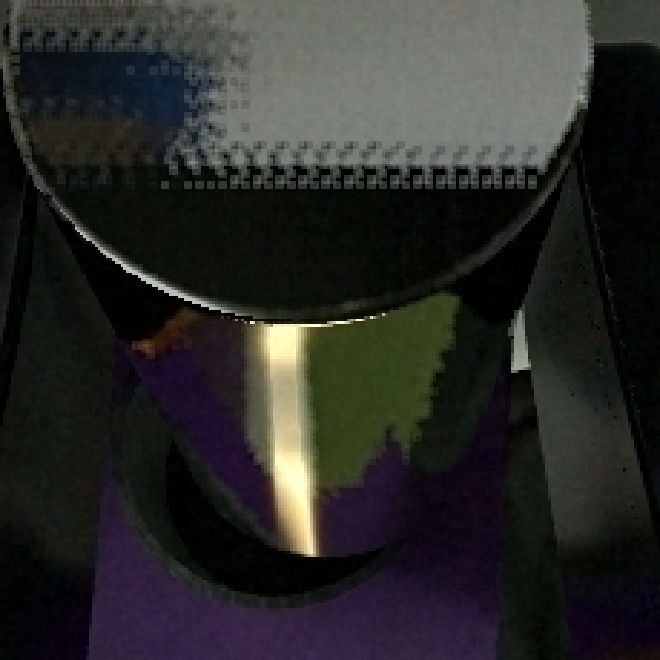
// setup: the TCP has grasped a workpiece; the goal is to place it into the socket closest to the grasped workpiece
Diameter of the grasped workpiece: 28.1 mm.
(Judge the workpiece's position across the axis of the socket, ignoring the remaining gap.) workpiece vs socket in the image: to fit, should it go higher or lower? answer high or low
low
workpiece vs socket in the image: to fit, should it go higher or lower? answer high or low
low
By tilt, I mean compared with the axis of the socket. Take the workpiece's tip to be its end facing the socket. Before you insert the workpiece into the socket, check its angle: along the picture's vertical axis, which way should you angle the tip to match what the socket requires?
Up
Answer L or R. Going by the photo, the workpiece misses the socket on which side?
R
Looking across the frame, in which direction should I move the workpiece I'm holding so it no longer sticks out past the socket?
To the left.
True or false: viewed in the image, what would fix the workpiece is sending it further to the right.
False
